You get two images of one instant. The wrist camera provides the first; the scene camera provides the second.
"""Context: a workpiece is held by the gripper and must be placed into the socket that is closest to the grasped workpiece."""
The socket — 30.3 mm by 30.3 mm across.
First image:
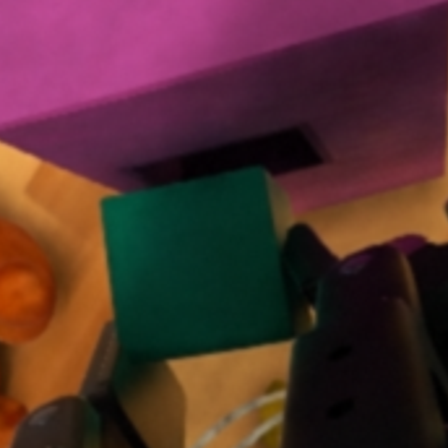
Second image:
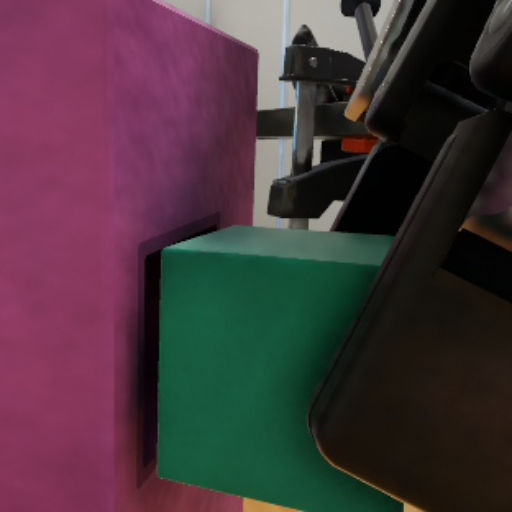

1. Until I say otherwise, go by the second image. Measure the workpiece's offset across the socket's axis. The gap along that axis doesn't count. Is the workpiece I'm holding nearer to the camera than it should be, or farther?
It's nearer than it should be.

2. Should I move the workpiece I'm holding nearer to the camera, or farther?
I should move it farther.

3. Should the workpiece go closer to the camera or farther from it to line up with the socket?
Farther

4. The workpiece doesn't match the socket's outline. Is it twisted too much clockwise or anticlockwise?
clockwise
